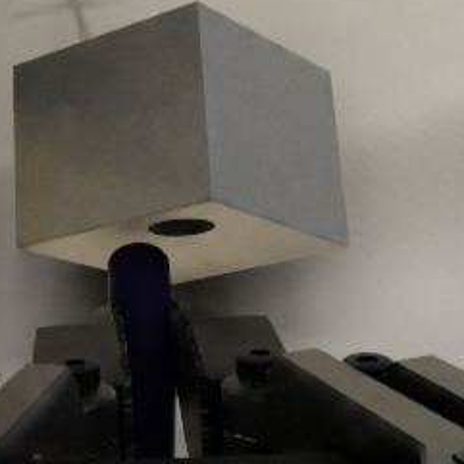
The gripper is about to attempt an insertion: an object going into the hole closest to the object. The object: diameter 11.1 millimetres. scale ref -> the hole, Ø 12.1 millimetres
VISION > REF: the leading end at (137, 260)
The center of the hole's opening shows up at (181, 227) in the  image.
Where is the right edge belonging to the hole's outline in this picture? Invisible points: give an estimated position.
(215, 225)
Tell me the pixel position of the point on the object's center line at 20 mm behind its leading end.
(143, 354)
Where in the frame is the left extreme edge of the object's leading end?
(107, 262)
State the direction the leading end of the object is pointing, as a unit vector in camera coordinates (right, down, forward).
[-0.03, -0.70, 0.71]
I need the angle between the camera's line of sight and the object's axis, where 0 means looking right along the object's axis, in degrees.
52
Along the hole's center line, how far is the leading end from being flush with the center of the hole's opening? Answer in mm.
4.9 mm
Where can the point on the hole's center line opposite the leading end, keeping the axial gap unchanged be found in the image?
(183, 254)
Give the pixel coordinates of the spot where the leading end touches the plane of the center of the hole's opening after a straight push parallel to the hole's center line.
(136, 233)
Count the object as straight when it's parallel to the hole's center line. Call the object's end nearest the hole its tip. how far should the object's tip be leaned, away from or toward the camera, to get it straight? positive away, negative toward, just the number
-24°
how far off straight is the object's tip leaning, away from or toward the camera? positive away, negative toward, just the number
+24°
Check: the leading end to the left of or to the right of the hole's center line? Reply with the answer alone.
left
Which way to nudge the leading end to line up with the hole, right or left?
right
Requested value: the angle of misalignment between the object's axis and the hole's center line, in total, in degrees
24
